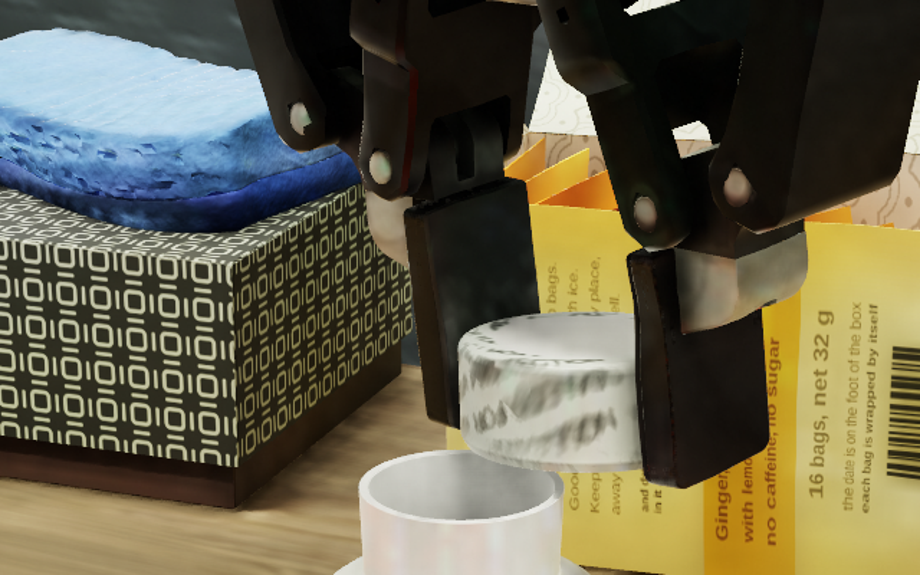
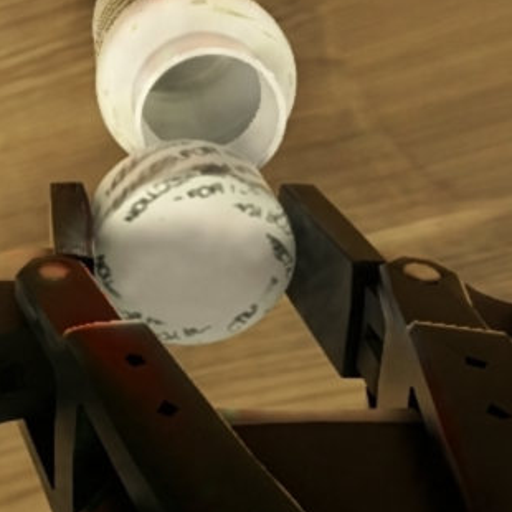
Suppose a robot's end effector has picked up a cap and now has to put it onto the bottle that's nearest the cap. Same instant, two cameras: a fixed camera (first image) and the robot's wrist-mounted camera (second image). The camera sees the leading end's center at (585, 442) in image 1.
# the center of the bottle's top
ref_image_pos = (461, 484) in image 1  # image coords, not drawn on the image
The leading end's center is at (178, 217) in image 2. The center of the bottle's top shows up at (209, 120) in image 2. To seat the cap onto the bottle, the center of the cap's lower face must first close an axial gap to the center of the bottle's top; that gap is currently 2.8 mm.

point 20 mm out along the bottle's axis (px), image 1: (461, 359)
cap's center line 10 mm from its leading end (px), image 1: (585, 380)
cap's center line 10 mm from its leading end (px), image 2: (188, 245)
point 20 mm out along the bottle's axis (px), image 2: (227, 160)
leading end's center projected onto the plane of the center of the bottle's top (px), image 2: (177, 211)
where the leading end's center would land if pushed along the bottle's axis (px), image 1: (585, 459)
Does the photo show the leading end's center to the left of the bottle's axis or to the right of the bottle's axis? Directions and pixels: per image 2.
left
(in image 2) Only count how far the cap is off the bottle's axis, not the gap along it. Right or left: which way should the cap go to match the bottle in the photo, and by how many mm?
Right, 12.2 mm
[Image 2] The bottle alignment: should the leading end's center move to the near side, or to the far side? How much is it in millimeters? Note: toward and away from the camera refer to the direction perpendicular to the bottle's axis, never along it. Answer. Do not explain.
18.2 mm to the near side
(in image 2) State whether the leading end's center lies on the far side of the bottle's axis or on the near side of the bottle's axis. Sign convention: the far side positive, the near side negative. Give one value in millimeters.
18.2
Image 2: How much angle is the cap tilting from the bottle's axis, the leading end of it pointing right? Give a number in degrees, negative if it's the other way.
-3
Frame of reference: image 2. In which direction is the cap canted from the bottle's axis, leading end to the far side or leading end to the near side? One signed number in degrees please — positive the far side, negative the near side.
-4
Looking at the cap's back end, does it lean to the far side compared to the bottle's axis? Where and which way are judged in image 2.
yes
